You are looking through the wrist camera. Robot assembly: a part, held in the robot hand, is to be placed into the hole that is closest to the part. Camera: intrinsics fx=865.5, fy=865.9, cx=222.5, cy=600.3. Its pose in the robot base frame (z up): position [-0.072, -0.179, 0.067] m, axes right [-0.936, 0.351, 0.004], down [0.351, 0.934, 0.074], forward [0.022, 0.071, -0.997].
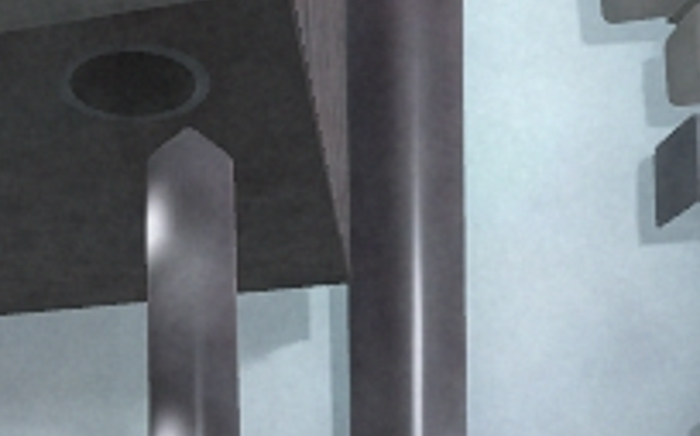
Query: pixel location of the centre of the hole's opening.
(133, 85)
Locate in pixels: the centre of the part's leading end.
(189, 130)
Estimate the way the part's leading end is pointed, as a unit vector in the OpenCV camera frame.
[-0.02, -1.00, 0.05]
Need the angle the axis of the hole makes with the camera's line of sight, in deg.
63
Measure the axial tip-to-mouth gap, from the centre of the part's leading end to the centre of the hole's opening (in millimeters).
3.8
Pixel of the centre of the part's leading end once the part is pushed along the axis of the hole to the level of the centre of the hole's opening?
(187, 88)
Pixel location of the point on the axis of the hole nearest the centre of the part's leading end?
(135, 128)
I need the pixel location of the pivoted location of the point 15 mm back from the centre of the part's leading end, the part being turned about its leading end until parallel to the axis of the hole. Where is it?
(195, 298)
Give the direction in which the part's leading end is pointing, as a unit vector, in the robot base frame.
[-0.33, -0.93, -0.13]
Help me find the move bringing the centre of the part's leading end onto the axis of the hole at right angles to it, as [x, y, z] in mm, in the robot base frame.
[4.6, -1.6, 0.8]
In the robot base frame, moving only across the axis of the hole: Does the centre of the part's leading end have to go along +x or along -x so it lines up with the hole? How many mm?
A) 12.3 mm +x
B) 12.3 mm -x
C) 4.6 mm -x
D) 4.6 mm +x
D
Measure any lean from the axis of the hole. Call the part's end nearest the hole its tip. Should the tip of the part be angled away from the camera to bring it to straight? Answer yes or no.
no
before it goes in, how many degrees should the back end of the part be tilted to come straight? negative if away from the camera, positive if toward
-7°
